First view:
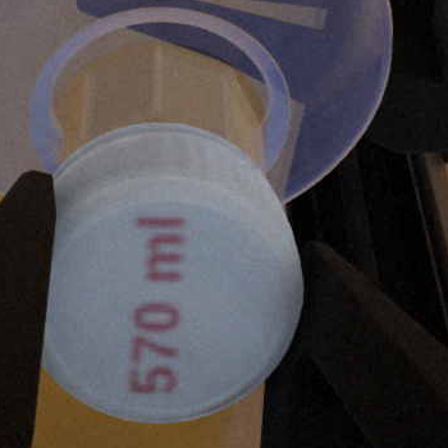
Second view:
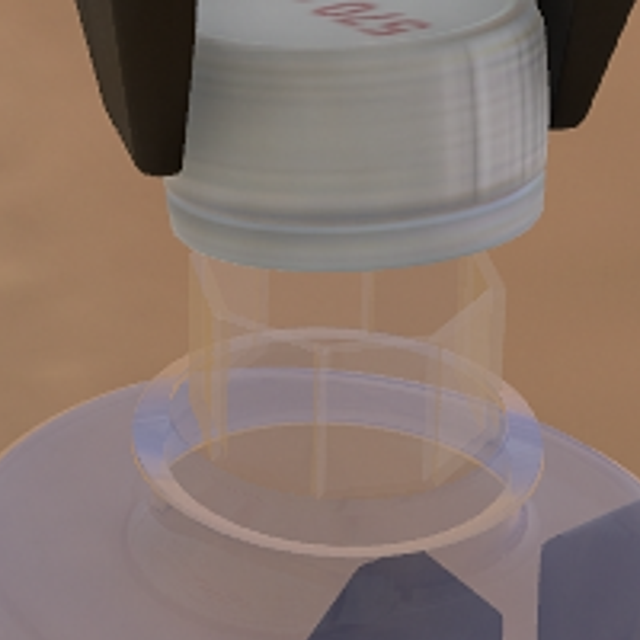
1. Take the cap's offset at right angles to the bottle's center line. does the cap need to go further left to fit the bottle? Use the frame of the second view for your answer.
yes

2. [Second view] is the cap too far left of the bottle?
no

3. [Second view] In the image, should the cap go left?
Yes

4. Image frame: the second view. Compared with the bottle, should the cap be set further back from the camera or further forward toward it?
Further back

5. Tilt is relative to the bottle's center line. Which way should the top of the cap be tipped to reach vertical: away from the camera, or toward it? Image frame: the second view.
toward

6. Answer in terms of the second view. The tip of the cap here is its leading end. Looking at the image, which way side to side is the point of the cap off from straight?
Right

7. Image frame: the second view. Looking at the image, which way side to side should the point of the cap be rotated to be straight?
Left
